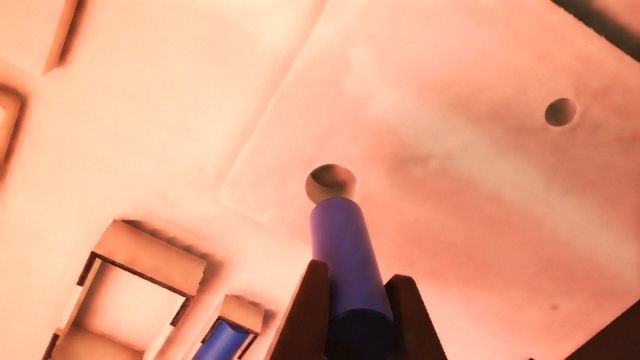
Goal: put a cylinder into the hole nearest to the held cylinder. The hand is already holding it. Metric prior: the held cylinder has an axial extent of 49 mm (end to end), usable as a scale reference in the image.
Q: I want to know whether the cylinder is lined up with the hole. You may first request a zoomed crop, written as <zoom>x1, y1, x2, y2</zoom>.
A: <zoom>220, 60, 520, 360</zoom>
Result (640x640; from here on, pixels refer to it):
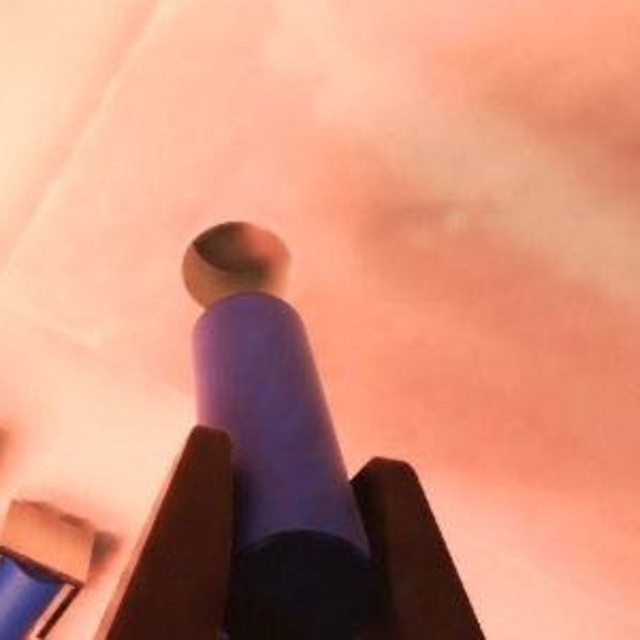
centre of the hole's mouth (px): (238, 271)
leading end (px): (248, 342)
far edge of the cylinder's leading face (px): (246, 393)
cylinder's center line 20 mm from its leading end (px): (263, 425)
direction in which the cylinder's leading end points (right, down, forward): [-0.06, -0.42, 0.91]
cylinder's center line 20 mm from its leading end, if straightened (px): (245, 438)
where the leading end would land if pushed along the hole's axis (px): (251, 254)

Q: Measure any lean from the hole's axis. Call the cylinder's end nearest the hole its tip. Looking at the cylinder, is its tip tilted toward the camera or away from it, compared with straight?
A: away

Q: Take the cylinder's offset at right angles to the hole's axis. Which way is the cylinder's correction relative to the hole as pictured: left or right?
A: Left

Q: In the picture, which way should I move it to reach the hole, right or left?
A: left

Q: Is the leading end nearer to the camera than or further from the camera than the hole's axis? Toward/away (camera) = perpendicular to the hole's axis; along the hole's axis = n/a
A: nearer

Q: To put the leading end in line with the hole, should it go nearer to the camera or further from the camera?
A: further

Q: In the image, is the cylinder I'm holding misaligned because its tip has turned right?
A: No
